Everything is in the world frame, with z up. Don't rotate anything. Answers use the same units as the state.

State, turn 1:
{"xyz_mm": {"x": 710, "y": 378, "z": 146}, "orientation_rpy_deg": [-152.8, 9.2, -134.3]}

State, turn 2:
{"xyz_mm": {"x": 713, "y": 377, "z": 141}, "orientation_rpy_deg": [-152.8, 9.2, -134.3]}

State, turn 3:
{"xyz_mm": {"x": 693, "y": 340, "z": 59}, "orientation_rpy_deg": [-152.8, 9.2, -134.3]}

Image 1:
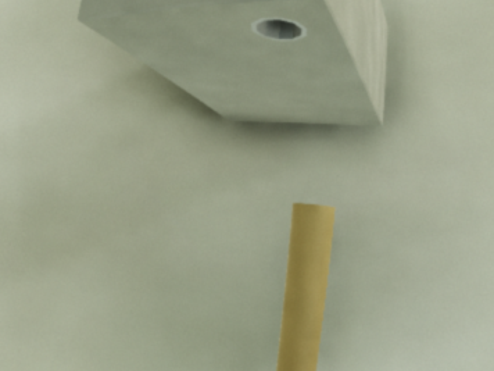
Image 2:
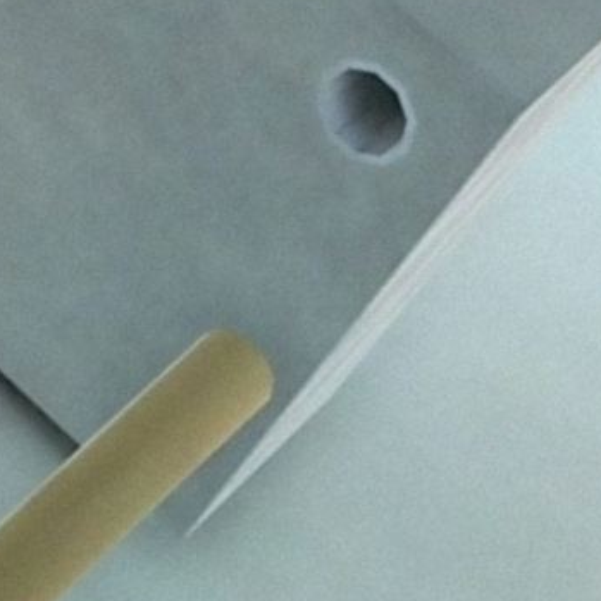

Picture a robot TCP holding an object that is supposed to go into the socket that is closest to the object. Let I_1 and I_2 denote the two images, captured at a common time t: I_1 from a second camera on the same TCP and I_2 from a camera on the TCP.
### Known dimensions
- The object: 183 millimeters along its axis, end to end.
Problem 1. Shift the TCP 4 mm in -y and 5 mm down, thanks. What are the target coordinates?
{"x": 693, "y": 336, "z": 54}

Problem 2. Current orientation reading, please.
[-152.8, 9.2, -134.3]

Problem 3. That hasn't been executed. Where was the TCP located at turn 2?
{"x": 713, "y": 377, "z": 141}
